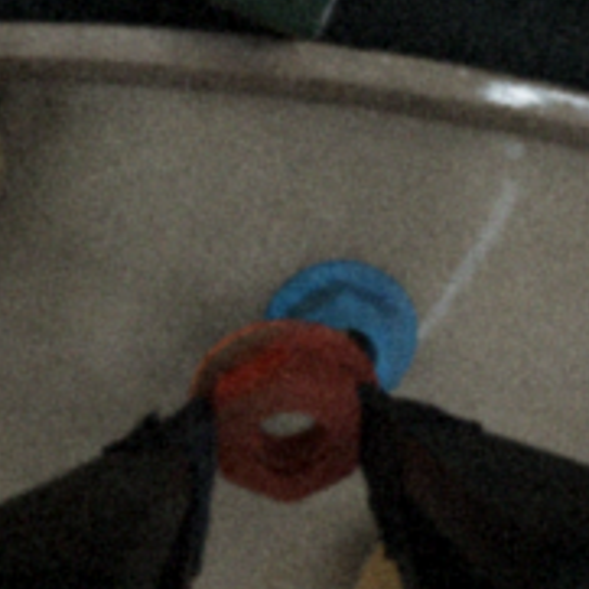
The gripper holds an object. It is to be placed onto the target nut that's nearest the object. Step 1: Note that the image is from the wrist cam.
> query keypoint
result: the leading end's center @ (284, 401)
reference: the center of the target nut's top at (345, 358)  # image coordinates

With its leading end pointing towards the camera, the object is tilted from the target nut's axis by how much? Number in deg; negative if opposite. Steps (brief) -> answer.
Leading end at (284, 401)
10 mm back along its center line: (288, 433)
If it were straight, that would be at (286, 427)
The difference has a component of 6.5 px farther from the camera
At about 5.2 px/mm, that's 6.5 / 5.2 = 1.2 mm
Its tail end leans asin(1.2 / 10) = 7° that way, so its leading end points closer to the camera
=> 7
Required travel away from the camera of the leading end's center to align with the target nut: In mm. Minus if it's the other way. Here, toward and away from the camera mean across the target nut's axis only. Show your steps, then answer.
Leading end at (284, 401), target nut at (345, 358)
Gap along the axis ≈ 21.8 mm
Pushed straight on, it lands at (280, 353)
Its miss has a component of 16.3 px closer to the camera
Scale that way ≈ 4.52 px/mm
Offset = 16.3 / 4.52 = 3.6 mm
=> 3.6
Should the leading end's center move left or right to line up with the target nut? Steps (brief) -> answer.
Leading end at (284, 401), target nut at (345, 358)
Gap along the axis ≈ 21.8 mm
Pushed straight on, it lands at (280, 353)
Its miss has a component of 63.1 px left
Scale that way ≈ 4.92 px/mm
Offset = 63.1 / 4.92 = 12.8 mm
=> Right
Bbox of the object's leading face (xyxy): [189, 316, 379, 475]
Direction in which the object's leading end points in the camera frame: [0.02, -0.55, 0.83]
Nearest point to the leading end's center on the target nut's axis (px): (357, 406)
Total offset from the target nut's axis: 13.3 mm
